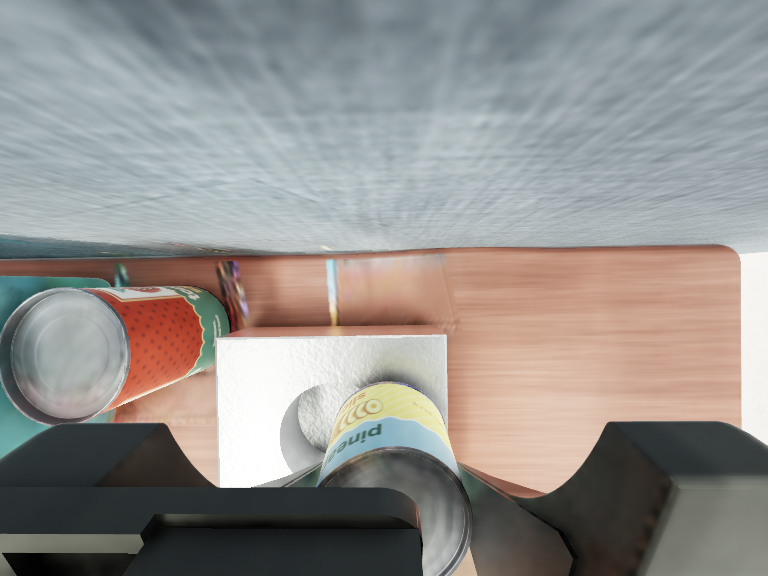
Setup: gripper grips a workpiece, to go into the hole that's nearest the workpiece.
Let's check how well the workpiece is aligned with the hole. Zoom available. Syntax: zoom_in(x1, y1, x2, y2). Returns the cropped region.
zoom_in(220, 206, 590, 576)
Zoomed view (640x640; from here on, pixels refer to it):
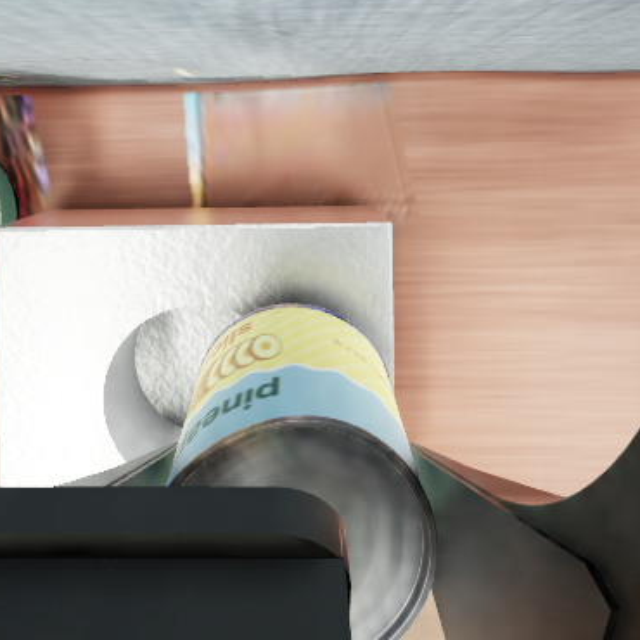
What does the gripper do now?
Swing the workpiece's rear end 7 deg toward the camera, pivoting on its leading end. Move the workpiece 31.4 mm left and 11.5 mm away from the camera. Then push it straight in.
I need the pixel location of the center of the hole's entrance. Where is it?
[196, 400]
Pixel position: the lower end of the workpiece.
[292, 395]
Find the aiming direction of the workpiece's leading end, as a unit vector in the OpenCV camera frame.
[0.02, -0.14, 0.99]
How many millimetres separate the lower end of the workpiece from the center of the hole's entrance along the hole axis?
5.1 mm
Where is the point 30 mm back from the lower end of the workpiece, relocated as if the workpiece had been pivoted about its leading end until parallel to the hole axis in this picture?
[291, 453]
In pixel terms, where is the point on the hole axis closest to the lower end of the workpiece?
[193, 408]
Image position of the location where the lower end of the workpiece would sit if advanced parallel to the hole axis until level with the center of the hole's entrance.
[293, 387]
